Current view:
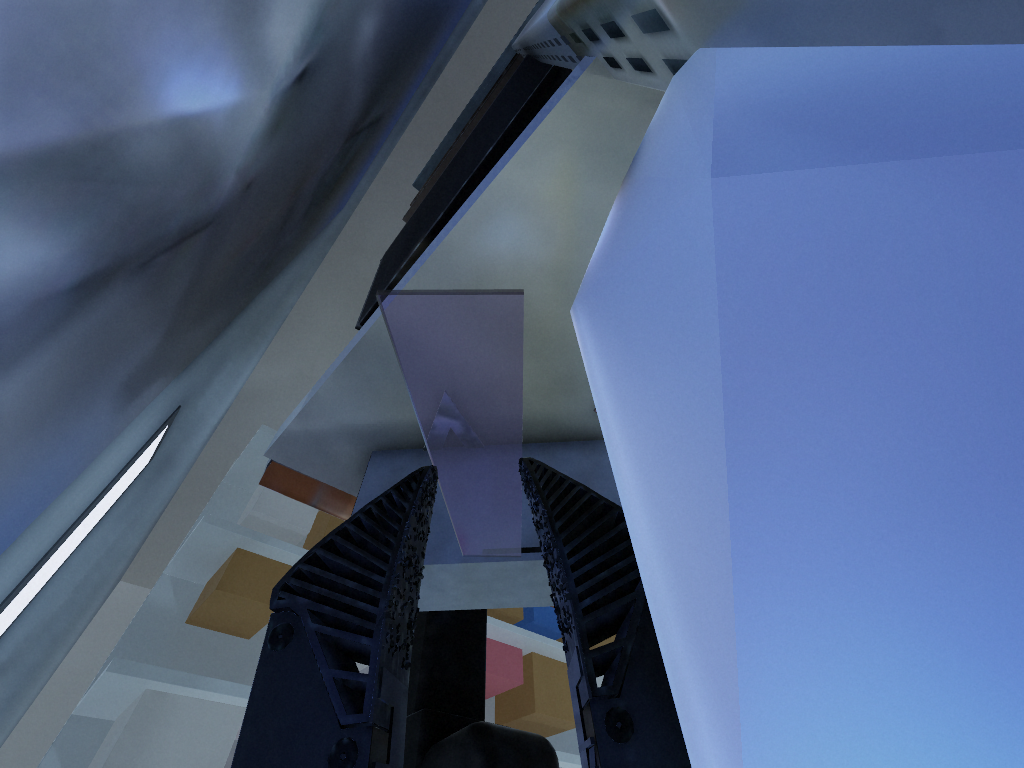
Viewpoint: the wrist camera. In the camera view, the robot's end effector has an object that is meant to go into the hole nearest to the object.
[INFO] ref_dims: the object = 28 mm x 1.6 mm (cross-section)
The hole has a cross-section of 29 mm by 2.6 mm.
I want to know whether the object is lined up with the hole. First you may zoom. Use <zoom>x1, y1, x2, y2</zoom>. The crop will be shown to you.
<zoom>370, 360, 610, 600</zoom>
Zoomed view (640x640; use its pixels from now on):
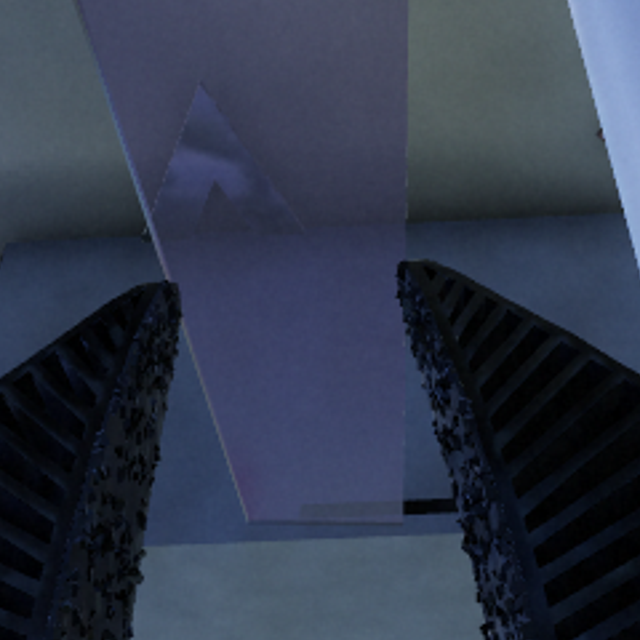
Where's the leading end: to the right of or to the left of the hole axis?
left
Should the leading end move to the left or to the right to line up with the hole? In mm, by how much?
right, 12.1 mm
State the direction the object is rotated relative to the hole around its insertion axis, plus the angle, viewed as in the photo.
clockwise, 2°
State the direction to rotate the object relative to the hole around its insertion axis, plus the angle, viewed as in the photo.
counterclockwise, 2°
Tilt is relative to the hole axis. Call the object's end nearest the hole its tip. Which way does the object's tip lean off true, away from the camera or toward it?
Away
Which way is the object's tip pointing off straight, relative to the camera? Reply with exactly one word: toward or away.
away
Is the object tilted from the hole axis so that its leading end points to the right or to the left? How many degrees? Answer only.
left, 1°
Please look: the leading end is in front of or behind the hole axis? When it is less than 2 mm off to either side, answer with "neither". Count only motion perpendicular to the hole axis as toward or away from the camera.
in front
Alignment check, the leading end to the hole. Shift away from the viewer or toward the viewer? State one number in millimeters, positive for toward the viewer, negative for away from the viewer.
-2.5
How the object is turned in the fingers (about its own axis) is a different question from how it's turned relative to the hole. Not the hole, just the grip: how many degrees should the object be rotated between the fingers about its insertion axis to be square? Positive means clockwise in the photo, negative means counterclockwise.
-6°
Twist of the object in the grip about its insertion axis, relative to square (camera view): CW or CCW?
CW
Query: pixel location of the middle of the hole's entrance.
(390, 508)
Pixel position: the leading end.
(325, 521)
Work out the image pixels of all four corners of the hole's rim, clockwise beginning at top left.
(312, 504), (468, 498), (469, 511), (312, 517)
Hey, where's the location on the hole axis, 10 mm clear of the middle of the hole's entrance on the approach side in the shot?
(388, 477)
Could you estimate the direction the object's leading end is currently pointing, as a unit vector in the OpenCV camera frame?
[0.01, 0.63, 0.78]
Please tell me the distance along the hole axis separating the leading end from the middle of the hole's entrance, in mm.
3.1 mm
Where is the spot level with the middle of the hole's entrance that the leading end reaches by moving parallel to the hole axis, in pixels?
(327, 530)
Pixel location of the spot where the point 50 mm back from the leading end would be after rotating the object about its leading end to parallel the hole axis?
(298, 346)
